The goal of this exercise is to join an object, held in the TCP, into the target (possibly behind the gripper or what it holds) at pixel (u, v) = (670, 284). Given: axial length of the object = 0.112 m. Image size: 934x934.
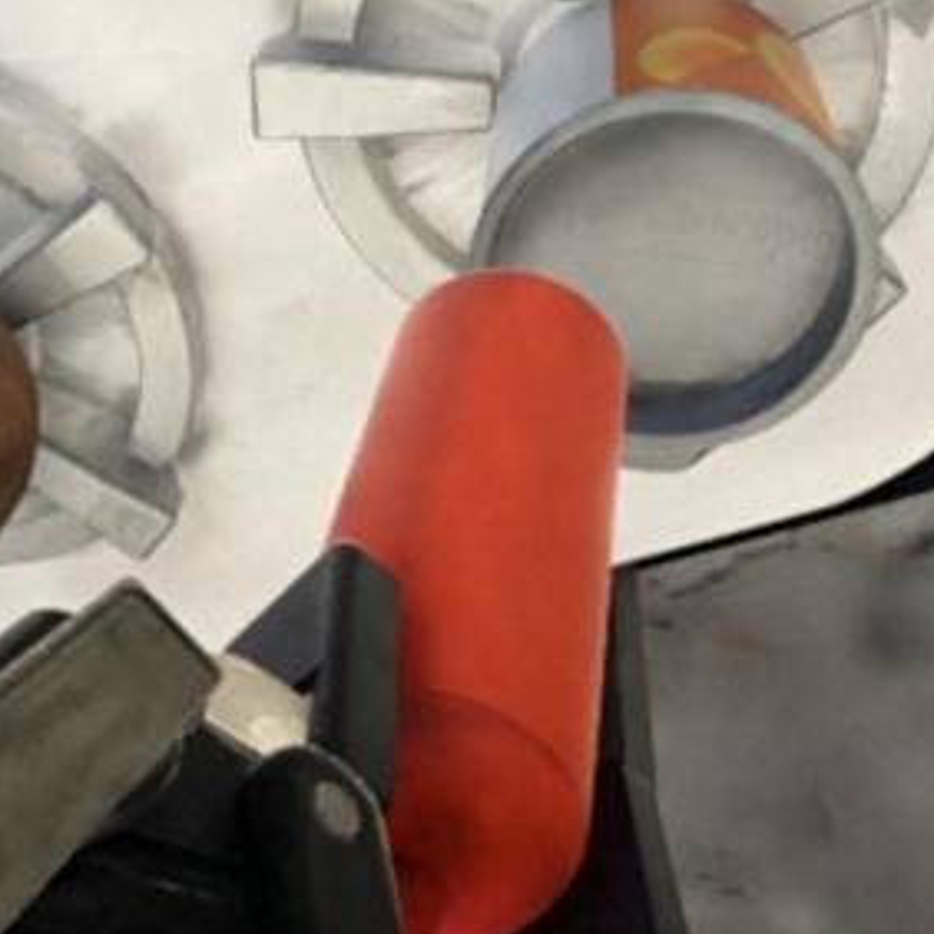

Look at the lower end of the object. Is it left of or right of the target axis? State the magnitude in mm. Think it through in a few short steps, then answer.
Leading end at (508, 367), target at (670, 284)
Gap along the axis ≈ 31.1 mm
Pushed straight in, it lands at (513, 267)
Its miss has a component of 155.8 px left
Scale that way ≈ 6.22 px/mm
Offset = 155.8 / 6.22 = 25.0 mm
So: 25.0 mm left

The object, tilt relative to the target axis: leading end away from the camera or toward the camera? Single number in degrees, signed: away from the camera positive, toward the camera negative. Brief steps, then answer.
If it were straight, the object would be seen about 32° from end-on
It's seen about 33° from end-on
Its rear end leans 33 - 32 = 1° away from the camera, so its leading end points toward the camera
So: -1

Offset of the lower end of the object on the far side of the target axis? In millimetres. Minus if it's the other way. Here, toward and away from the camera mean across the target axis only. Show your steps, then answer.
Leading end at (508, 367), target at (670, 284)
Gap along the axis ≈ 31.1 mm
Pushed straight in, it lands at (513, 267)
Its miss has a component of 25.6 px toward the camera
Scale that way ≈ 5.45 px/mm
Offset = 25.6 / 5.45 = 4.7 mm
So: -4.7

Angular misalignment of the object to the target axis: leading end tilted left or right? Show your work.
Leading end at (508, 367)
50 mm back along its center line: (460, 593)
If it were straight, that would be at (497, 590)
The difference has a component of 37.7 px left
At about 8.45 px/mm, that's 37.7 / 8.45 = 4.5 mm
Its rear end leans asin(4.5 / 50) = 5° that way, so its leading end points right
So: right
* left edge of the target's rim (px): (489, 293)
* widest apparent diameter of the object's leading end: 234 px
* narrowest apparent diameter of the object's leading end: 195 px
